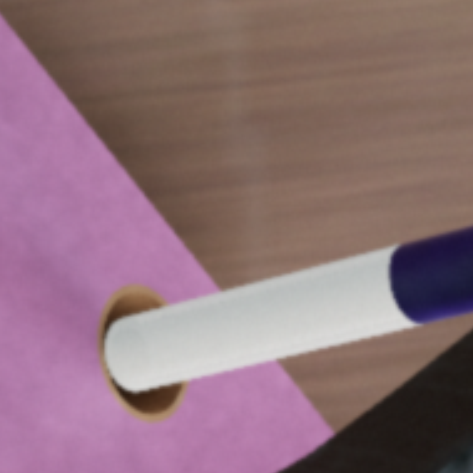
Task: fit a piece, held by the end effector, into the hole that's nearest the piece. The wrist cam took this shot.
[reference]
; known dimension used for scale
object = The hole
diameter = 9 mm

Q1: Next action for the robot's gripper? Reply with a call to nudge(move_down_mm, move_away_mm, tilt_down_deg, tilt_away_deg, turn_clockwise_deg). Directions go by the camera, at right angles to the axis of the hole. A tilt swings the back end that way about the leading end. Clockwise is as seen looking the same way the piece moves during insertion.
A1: nudge(0.1, 2.6, 0, 3, 0)

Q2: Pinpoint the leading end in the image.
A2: (131,354)

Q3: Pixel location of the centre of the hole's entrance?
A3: (144,352)

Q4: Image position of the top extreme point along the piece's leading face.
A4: (122,317)

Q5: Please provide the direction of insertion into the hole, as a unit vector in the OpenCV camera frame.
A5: [-0.79, 0.28, 0.55]

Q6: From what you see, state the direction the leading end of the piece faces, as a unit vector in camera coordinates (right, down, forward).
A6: [-0.76, 0.28, 0.59]

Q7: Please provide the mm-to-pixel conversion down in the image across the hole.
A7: 13.7

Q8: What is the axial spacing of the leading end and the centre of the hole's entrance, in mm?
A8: 1

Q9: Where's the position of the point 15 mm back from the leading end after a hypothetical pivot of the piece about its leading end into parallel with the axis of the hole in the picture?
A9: (293,312)

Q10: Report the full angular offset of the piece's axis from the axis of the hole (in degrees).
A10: 3
